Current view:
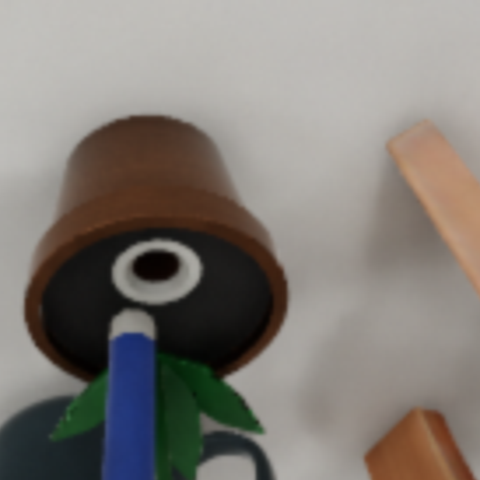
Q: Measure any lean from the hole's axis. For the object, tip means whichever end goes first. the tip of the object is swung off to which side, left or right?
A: right
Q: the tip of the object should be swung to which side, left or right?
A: left
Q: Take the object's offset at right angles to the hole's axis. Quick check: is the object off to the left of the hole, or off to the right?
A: It's off to the left.
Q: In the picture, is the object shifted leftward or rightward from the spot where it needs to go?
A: It's shifted leftward.
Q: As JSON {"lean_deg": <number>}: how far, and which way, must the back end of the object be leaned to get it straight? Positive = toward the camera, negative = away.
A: {"lean_deg": 4}
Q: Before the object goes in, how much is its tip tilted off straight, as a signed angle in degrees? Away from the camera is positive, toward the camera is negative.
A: -4°
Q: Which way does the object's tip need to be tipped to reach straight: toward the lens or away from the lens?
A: Away from the lens, by 4°.
